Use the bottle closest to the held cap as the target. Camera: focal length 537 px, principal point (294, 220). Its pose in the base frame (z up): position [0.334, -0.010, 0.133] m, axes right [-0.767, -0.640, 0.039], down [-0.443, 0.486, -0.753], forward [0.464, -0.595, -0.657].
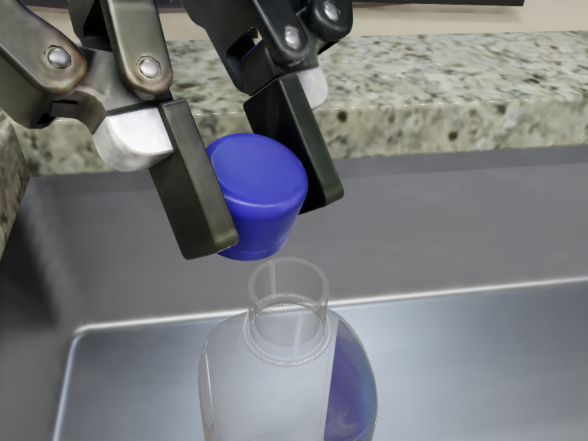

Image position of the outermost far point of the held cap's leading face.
(243, 182)

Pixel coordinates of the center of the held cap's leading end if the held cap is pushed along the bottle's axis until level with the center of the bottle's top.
(242, 269)

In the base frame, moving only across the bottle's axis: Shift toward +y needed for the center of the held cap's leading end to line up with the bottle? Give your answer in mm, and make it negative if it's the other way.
-5

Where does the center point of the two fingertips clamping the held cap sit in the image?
(268, 228)

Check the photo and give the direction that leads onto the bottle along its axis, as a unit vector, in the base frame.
[0.00, 0.00, -1.00]

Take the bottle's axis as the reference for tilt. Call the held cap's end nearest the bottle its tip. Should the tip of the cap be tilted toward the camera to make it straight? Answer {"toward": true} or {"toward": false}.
{"toward": true}

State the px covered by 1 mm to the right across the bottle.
3.2

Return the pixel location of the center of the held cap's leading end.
(240, 219)

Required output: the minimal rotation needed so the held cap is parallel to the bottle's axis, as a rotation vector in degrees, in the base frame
[-2, 15, 0]

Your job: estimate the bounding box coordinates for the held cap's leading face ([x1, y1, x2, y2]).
[188, 181, 289, 261]

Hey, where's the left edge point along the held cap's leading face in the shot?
(189, 212)

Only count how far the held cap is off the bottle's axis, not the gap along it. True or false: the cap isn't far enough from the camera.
False

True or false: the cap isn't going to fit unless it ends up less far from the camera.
True

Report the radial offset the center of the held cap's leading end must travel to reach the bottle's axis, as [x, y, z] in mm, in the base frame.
[-15.5, -4.6, 0.0]

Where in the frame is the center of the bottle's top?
(288, 285)

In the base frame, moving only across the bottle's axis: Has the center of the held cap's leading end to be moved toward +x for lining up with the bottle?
No

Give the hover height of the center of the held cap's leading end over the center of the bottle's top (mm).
21 mm

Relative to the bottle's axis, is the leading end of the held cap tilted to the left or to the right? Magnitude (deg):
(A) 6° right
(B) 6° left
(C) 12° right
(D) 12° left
D

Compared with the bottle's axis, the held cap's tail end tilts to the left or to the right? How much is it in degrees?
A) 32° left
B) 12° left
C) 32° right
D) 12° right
D

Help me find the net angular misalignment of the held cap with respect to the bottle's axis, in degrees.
15°

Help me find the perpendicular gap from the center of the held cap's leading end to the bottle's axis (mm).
16 mm
